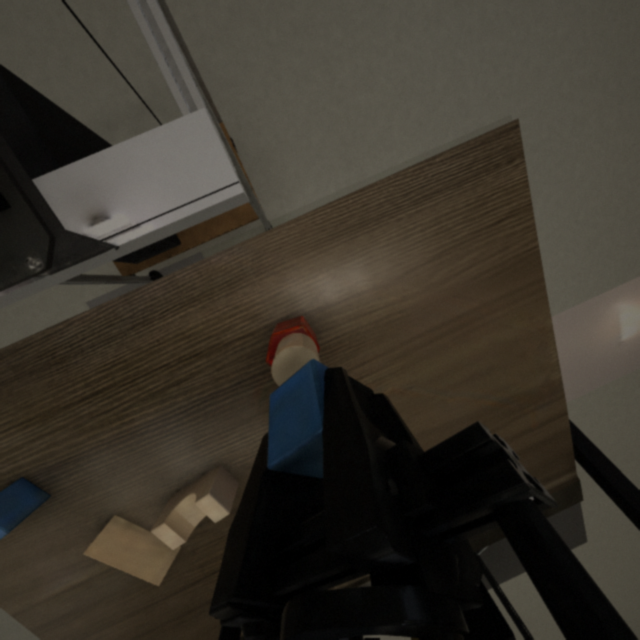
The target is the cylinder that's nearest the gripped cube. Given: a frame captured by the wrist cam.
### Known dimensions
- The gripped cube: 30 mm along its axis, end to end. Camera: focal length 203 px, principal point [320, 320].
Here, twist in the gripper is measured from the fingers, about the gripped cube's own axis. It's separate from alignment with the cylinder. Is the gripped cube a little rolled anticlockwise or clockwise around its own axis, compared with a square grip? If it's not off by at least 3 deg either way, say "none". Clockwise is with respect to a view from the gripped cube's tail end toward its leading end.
clockwise
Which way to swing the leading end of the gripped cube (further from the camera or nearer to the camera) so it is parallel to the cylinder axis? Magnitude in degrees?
further, 24.1 deg
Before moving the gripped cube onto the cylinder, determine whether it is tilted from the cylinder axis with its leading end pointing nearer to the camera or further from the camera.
nearer
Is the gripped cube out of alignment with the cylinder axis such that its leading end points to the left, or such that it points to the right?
left
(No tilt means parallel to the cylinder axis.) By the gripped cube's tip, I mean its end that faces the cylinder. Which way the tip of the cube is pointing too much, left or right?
It points too much to the left.
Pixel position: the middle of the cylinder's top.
[296, 370]
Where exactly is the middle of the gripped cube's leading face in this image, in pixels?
[312, 387]
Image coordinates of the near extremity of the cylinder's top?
[295, 345]
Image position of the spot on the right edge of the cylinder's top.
[321, 368]
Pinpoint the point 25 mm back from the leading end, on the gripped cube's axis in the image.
[322, 444]
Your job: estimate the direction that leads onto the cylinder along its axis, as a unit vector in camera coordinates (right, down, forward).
[-0.10, -0.19, 0.98]
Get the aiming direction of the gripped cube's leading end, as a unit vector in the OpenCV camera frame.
[-0.17, -0.57, 0.81]
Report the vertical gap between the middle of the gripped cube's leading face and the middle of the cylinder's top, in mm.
22 mm
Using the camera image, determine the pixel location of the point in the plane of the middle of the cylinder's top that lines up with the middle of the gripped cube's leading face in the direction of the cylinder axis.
[310, 368]
